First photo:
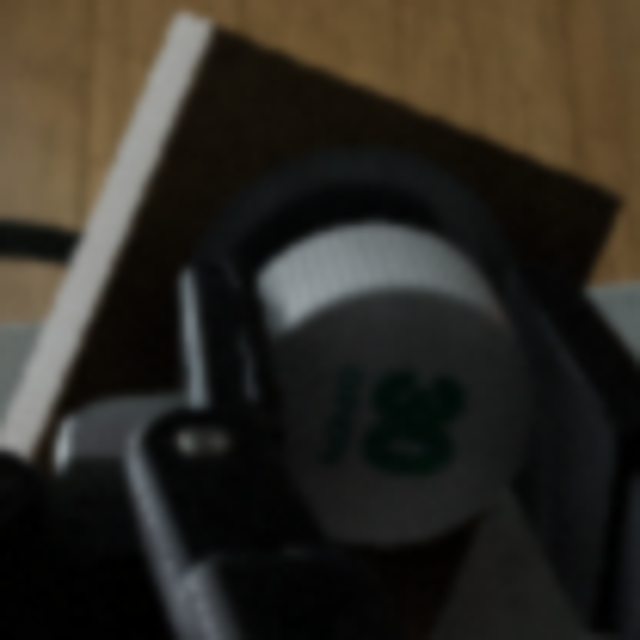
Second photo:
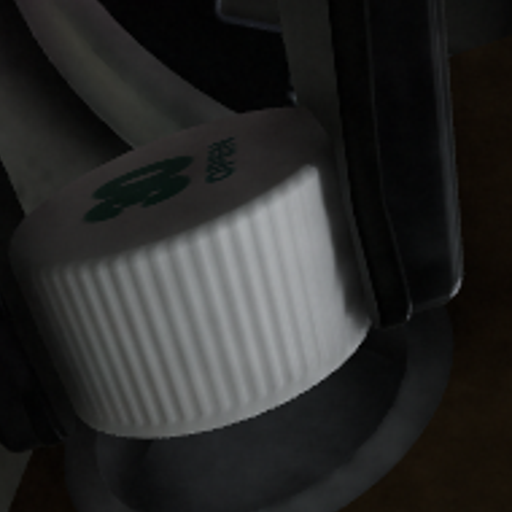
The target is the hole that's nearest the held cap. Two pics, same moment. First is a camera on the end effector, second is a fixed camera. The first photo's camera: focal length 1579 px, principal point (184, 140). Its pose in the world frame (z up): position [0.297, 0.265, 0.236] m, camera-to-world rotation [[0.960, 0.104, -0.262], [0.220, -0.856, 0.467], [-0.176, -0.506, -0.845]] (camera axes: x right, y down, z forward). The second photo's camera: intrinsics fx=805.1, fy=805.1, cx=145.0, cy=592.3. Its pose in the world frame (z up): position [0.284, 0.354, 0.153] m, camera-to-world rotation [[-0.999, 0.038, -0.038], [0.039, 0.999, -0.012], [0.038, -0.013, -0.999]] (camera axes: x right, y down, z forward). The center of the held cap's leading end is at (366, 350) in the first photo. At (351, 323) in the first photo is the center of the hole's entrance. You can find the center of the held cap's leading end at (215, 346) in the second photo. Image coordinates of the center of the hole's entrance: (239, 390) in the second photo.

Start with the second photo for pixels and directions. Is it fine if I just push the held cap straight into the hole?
Not yet. Tilt the held cap's rear end 9° left and 10° toward the camera, pivoting on its leading end. Move the held cap 2.0 mm toward the camera. Then slide it straight in.
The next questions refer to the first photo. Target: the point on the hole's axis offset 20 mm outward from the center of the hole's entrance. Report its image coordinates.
(409, 374)
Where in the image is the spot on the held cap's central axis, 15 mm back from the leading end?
(389, 417)
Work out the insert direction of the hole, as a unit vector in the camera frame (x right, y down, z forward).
[-0.18, -0.14, 0.97]
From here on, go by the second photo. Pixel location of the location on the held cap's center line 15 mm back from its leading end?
(167, 188)
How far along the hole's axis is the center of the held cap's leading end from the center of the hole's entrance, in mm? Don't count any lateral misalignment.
4.6 mm
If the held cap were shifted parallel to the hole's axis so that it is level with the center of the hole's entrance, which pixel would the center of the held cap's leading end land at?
(232, 380)
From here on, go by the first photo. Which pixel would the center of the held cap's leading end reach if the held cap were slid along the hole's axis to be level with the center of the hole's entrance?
(354, 339)
